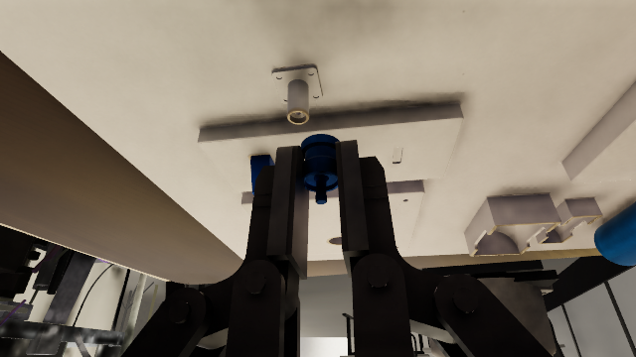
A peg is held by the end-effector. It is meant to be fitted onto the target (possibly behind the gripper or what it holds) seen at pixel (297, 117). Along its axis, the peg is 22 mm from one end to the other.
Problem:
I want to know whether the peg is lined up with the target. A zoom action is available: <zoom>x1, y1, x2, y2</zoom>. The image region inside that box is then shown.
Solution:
<zoom>250, 60, 390, 200</zoom>
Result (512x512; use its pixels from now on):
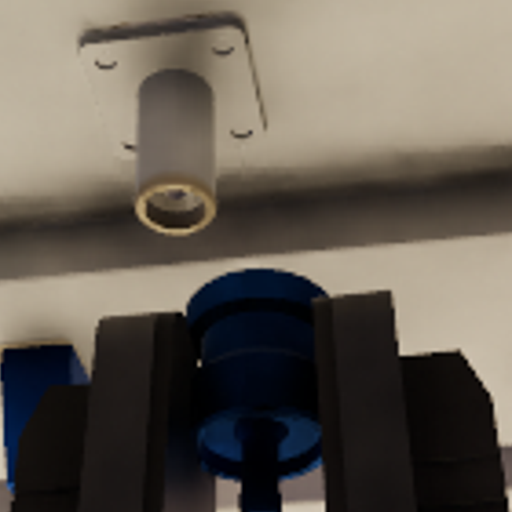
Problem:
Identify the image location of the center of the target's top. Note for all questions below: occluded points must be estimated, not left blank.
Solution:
(174, 210)
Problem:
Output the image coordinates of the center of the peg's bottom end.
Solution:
(260, 310)
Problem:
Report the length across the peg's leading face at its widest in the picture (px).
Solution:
151 px
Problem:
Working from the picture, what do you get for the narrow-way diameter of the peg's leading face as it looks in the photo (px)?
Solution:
86 px
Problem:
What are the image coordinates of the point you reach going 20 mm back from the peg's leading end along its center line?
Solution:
(262, 499)
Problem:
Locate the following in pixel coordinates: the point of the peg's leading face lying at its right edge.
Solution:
(336, 311)
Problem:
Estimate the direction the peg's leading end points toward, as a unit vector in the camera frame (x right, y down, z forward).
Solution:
[0.00, -0.87, 0.50]
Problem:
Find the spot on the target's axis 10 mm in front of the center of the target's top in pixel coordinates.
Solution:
(172, 291)
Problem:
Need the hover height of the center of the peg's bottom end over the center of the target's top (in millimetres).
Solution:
13.5 mm
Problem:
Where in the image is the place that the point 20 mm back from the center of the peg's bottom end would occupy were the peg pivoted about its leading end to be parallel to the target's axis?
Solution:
(262, 500)
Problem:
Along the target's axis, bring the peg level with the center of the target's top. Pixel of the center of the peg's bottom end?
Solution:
(259, 198)
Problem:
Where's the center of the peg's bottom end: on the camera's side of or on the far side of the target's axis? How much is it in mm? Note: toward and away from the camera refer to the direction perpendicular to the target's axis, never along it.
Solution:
Camera's side, 2.0 mm
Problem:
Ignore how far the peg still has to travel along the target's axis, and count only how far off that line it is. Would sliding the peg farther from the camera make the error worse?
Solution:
No
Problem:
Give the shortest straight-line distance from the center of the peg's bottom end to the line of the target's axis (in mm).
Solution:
8.6 mm
